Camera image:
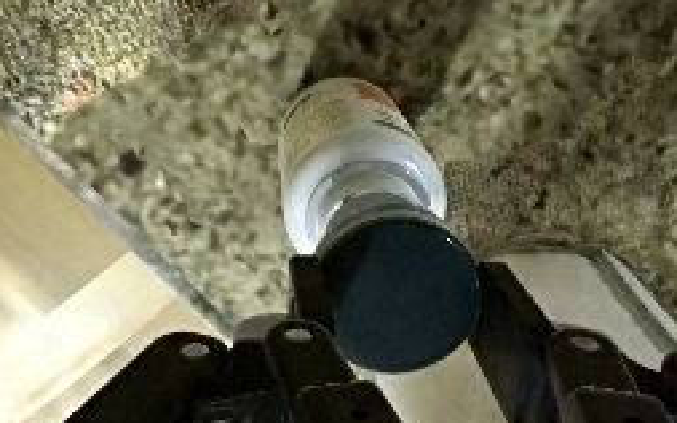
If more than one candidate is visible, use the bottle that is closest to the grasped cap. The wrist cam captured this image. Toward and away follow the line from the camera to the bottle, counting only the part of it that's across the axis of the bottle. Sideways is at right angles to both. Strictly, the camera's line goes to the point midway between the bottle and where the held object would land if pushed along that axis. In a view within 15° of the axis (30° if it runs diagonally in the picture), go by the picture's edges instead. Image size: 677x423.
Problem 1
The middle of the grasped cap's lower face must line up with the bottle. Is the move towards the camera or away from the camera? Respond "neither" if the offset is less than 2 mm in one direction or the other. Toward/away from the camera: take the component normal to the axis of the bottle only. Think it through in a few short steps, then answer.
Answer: Leading end at (388, 278), bottle at (375, 240)
Gap along the axis ≈ 22.3 mm
Pushed straight on, it lands at (375, 241)
Its miss has a component of 0.7 px away from the camera
Scale that way ≈ 3.22 px/mm
Offset = 0.7 / 3.22 = 0.2 mm
So: neither

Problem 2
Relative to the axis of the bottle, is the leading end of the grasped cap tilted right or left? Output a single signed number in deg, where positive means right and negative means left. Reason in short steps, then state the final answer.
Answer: Leading end at (388, 278)
10 mm back along its center line: (394, 296)
If it were straight, that would be at (395, 298)
The difference has a component of 0.3 px left
At about 4.26 px/mm, that's 0.3 / 4.26 = 0.1 mm
Its rear end leans asin(0.1 / 10) = 1° that way, so its leading end points right
So: 1

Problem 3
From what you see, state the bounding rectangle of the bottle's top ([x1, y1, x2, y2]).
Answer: [318, 187, 432, 290]

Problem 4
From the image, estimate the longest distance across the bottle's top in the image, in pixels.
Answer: 115 px

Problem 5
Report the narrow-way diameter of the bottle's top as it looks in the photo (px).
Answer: 101 px

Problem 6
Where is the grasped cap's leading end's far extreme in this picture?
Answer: (411, 345)

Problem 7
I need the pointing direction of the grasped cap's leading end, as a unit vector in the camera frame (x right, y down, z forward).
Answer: [0.02, -0.34, 0.94]

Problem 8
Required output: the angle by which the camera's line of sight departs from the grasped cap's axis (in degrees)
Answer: 25 deg

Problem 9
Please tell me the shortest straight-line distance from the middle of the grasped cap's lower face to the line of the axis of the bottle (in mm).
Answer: 0.2 mm

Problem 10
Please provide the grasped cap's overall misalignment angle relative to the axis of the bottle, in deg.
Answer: 4 deg
